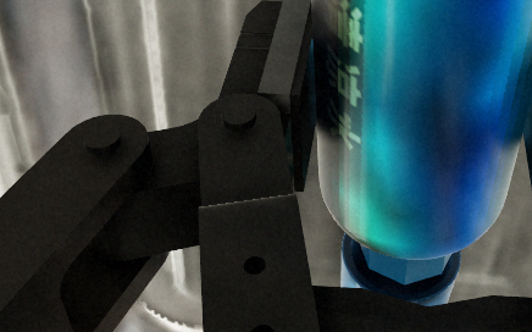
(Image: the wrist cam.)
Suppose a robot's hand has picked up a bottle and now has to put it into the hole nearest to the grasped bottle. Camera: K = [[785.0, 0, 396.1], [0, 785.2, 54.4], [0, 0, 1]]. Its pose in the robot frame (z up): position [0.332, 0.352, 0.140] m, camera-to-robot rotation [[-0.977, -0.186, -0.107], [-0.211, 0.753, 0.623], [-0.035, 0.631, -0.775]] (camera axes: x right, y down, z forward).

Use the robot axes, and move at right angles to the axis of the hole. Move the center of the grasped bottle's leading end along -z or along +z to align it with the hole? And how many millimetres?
-z, 1.7 mm
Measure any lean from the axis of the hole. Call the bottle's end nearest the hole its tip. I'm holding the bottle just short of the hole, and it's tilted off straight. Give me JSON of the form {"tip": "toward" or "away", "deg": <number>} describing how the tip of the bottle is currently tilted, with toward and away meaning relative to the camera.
{"tip": "away", "deg": 7}
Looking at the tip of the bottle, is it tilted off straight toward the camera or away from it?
Away
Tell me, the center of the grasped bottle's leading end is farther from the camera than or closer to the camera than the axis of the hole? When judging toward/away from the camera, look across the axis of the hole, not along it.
Closer
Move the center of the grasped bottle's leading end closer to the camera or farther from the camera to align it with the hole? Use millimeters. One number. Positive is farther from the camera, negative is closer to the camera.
1.6
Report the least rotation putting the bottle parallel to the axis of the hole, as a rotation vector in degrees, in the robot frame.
[6, 1, -3]
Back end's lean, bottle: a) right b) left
b
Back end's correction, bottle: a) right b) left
a
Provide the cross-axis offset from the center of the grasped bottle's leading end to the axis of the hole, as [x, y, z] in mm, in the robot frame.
[0.6, 0.1, -1.7]
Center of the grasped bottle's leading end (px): (406, 239)
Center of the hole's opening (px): (401, 249)
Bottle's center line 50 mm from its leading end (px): (421, 98)
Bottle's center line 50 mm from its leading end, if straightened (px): (436, 79)
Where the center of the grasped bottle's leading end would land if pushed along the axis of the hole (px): (403, 255)
